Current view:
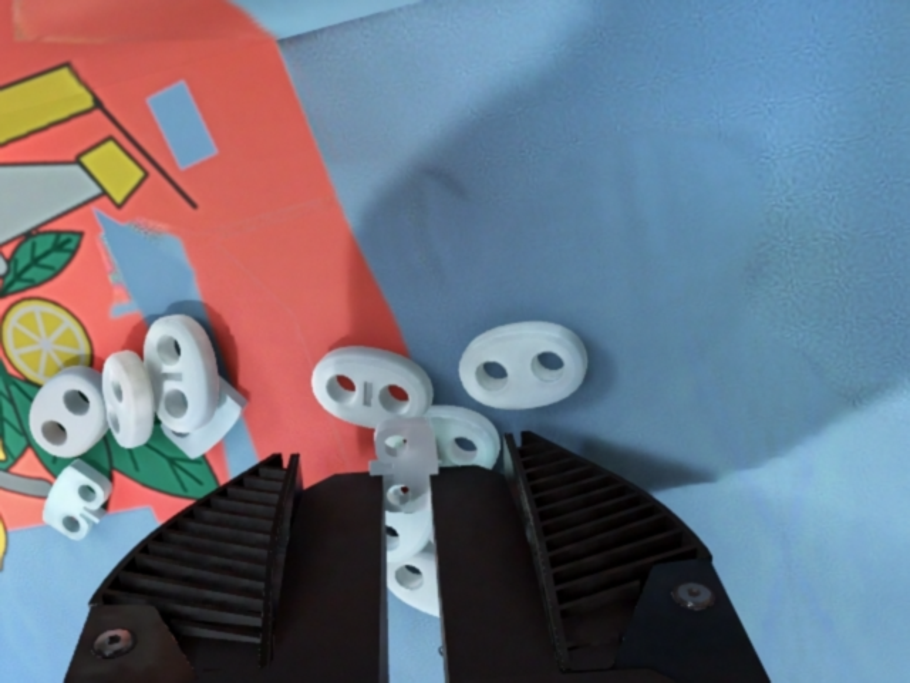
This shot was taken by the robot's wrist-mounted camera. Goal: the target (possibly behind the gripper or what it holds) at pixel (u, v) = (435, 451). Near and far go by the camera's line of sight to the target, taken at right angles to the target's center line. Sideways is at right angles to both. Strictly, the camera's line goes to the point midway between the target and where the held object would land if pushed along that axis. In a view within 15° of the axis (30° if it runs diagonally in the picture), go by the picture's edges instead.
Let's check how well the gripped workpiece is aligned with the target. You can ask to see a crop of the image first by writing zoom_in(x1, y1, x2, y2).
zoom_in(250, 290, 550, 590)
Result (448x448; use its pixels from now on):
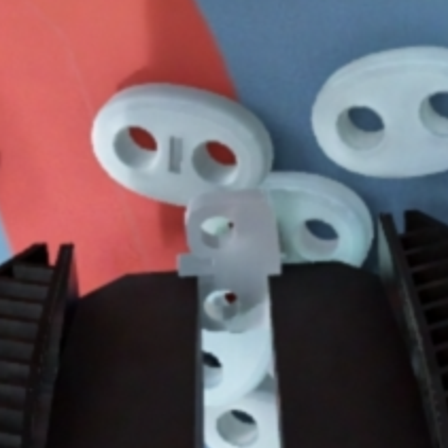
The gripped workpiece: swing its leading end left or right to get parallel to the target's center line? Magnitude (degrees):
17° right
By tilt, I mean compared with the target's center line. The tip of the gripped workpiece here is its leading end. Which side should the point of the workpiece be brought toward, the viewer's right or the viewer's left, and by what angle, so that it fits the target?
The viewer's right, 17°
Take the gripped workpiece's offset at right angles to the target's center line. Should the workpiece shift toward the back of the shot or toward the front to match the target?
Toward the front
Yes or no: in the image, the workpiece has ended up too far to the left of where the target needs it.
Yes
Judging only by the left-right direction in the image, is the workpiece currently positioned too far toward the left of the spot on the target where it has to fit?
Yes
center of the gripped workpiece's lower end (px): (228, 255)
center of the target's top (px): (276, 240)
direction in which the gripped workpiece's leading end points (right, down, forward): [-0.07, -0.42, 0.91]
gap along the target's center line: 4.5 mm
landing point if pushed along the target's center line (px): (239, 236)
